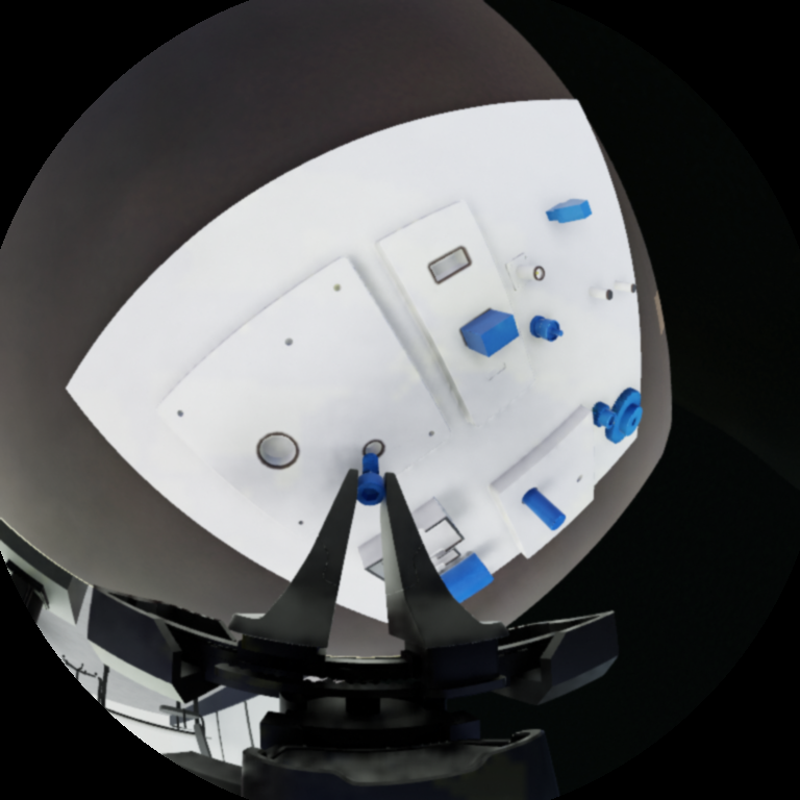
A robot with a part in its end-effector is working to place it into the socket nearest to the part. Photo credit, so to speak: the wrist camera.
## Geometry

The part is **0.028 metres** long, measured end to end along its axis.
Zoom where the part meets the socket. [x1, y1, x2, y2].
[320, 400, 430, 510]
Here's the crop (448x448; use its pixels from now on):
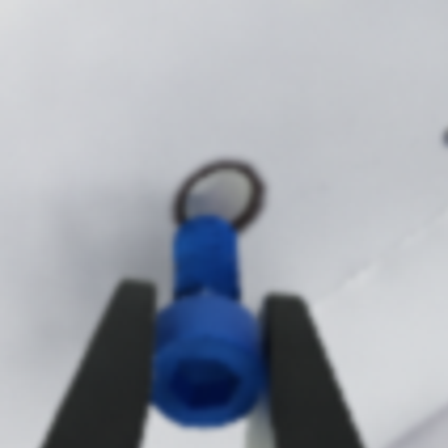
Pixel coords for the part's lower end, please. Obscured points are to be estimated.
[205, 240]
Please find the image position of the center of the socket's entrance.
[219, 202]
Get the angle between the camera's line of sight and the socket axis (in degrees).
36°
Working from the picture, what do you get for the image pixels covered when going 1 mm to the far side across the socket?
6.3
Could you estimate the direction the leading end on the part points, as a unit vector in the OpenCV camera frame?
[-0.09, -0.35, 0.93]
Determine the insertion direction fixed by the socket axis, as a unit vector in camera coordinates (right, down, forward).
[-0.34, -0.38, 0.86]
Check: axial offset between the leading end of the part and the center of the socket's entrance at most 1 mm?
no
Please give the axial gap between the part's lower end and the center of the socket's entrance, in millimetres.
7.7 mm
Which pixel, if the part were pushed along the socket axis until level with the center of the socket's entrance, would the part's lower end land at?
[189, 206]
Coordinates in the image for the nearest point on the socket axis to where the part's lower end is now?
[236, 235]
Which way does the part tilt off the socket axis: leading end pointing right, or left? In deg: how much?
right, 13°
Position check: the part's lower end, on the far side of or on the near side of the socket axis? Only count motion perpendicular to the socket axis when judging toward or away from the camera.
near side
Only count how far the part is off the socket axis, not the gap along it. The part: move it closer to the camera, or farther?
Farther
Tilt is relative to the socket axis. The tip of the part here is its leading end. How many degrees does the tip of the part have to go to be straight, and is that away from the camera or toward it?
8°, toward the camera
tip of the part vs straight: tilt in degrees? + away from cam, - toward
+8°
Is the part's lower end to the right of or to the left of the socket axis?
left
